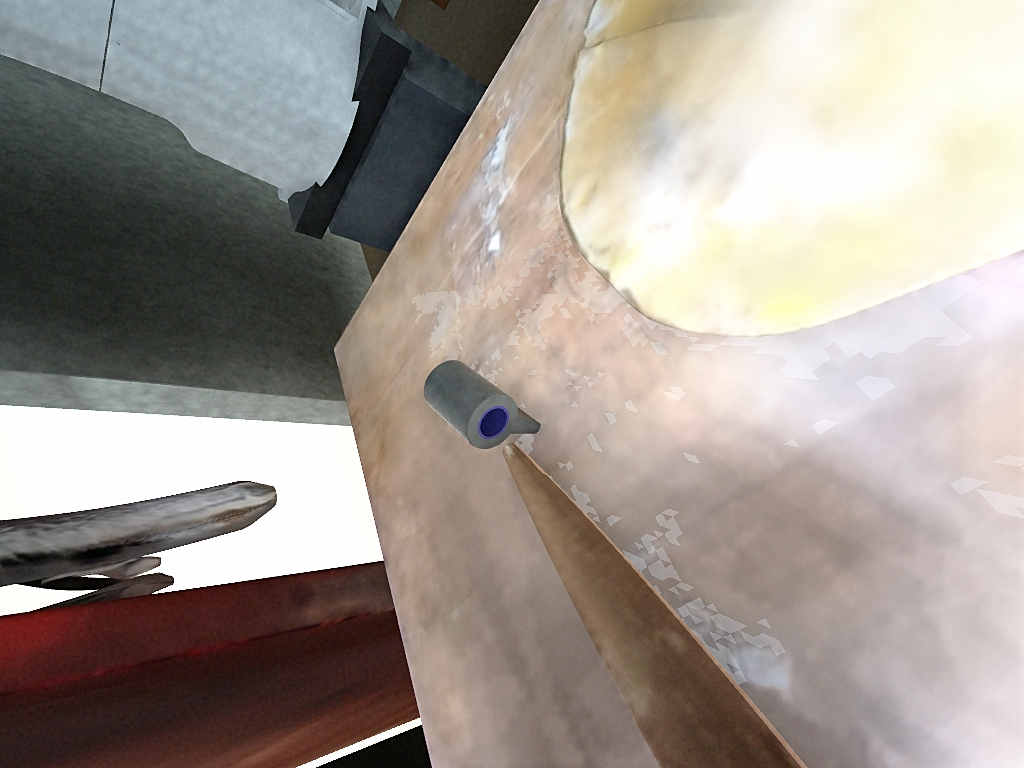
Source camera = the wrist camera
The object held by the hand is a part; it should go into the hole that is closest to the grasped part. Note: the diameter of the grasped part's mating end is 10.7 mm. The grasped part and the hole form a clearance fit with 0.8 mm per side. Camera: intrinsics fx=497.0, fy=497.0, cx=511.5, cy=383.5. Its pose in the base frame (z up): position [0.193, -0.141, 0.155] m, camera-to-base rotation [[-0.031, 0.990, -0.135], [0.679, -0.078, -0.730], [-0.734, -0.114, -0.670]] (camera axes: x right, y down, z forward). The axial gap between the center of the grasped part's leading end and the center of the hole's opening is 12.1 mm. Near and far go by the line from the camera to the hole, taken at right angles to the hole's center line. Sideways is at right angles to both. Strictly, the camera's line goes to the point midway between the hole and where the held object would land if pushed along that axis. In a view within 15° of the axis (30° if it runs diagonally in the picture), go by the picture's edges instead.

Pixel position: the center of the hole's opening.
[493, 422]
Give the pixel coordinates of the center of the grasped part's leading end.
[508, 447]
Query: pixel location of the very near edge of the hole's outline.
[485, 415]
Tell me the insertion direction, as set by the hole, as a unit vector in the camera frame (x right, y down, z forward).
[-0.58, -0.40, 0.71]
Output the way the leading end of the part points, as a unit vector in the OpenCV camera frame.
[-0.45, -0.55, 0.70]
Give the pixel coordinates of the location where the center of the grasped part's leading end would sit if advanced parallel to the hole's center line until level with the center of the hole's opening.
[490, 432]
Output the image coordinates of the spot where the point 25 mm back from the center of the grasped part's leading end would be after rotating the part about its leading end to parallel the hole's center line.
[551, 483]
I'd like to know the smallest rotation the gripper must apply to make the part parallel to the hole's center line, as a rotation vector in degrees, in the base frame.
[-4, 2, 11]
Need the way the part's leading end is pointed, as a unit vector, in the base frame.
[-0.63, -0.77, -0.08]
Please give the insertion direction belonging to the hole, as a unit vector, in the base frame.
[-0.47, -0.88, 0.00]
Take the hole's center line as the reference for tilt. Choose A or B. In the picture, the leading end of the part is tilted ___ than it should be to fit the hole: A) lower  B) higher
B
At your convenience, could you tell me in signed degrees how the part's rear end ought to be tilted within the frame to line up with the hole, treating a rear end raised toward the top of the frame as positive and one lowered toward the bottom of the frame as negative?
+12°
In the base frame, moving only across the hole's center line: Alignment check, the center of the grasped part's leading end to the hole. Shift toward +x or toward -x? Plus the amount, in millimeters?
-x, 4 mm
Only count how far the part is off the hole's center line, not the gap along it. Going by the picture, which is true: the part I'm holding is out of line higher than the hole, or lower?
lower
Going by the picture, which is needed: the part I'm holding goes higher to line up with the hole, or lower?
higher
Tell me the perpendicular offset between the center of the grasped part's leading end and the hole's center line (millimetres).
4 mm
